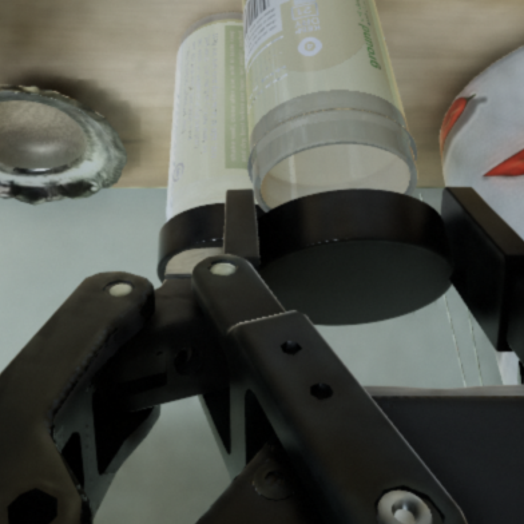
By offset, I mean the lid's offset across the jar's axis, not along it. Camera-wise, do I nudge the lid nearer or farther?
farther
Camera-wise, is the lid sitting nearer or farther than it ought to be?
nearer
